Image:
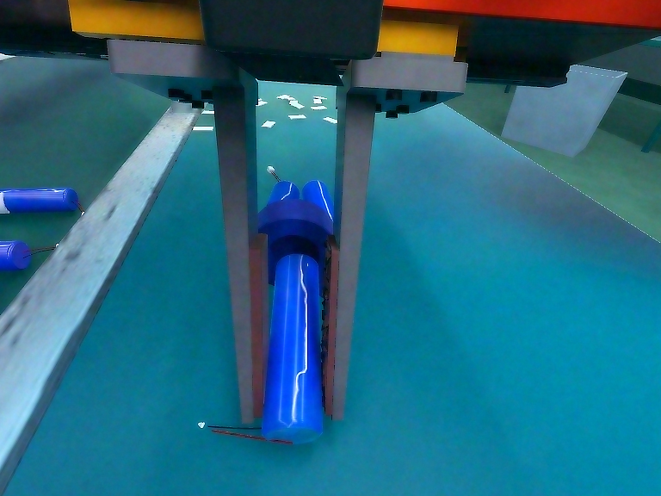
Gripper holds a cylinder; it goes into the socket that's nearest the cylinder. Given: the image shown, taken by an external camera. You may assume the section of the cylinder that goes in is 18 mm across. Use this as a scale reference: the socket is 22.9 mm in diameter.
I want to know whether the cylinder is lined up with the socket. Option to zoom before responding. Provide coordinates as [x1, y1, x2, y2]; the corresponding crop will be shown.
[130, 170, 400, 440]
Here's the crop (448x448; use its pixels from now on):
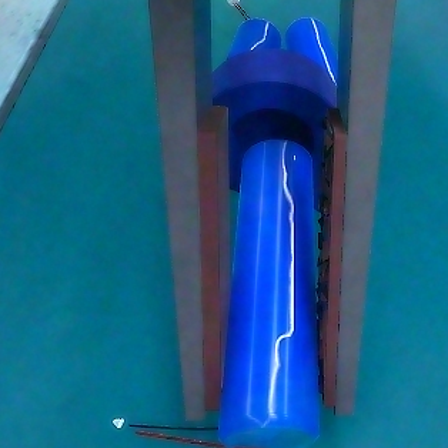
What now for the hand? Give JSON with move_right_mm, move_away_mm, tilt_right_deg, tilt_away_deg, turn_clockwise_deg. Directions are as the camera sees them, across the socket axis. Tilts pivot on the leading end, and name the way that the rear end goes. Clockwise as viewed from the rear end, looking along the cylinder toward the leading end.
{"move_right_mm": -2.0, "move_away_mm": -3.2, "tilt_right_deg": 1, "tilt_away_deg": -8, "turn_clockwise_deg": 0}
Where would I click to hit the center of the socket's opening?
(270, 144)
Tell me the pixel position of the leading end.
(277, 160)
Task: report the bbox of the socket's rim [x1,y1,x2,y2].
[226, 108, 314, 177]
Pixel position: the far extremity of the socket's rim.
(270, 177)
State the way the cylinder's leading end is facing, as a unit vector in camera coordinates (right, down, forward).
[-0.04, -0.71, 0.70]
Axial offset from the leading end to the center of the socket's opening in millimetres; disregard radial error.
2.6 mm
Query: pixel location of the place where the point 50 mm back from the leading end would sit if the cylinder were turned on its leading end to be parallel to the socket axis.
(276, 329)
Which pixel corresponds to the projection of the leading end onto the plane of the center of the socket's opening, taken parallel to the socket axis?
(277, 154)
